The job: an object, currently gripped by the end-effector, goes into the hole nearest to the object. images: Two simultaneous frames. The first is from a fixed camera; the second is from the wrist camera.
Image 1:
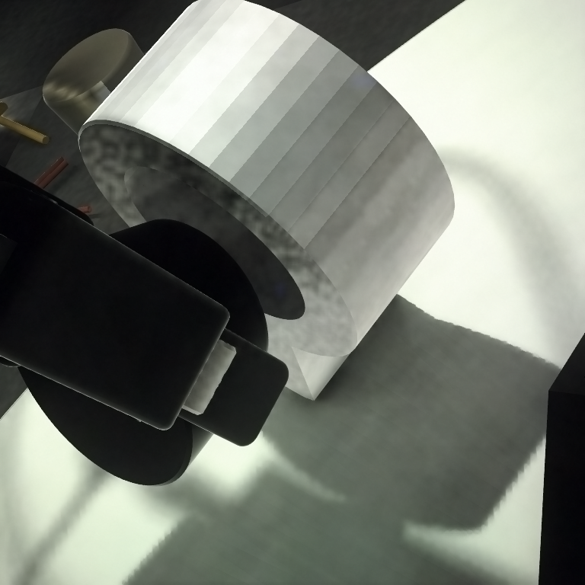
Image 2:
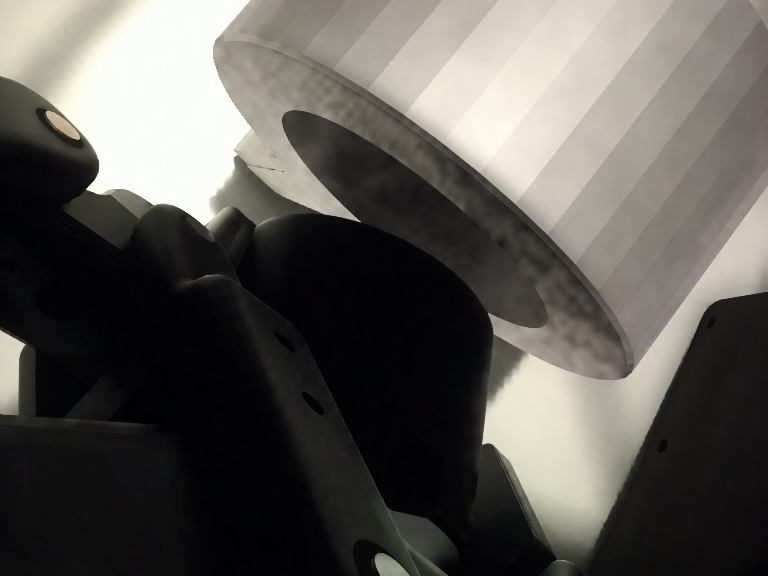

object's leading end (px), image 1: (198, 300)
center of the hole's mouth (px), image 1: (213, 245)
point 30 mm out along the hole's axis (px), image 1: (139, 335)
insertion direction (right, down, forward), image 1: [0.59, -0.75, 0.30]
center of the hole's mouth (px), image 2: (410, 225)
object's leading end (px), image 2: (369, 294)
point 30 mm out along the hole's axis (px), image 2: (302, 360)
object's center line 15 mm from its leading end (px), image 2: (336, 365)
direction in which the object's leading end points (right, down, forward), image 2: [0.37, -0.81, 0.45]
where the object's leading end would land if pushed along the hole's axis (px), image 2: (414, 237)
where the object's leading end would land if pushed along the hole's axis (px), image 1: (231, 261)

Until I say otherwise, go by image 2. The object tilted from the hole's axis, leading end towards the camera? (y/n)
no

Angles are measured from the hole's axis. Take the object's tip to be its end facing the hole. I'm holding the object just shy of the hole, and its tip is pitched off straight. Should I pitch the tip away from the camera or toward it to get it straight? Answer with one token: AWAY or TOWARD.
TOWARD

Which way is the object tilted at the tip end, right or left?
Left

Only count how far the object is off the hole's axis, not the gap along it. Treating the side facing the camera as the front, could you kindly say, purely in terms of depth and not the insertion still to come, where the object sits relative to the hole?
Behind it

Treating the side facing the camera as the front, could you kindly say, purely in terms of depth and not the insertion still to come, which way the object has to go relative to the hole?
Toward the front

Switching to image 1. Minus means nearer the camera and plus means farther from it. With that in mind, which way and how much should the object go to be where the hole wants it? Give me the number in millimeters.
-0.9 mm

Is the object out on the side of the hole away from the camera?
Yes
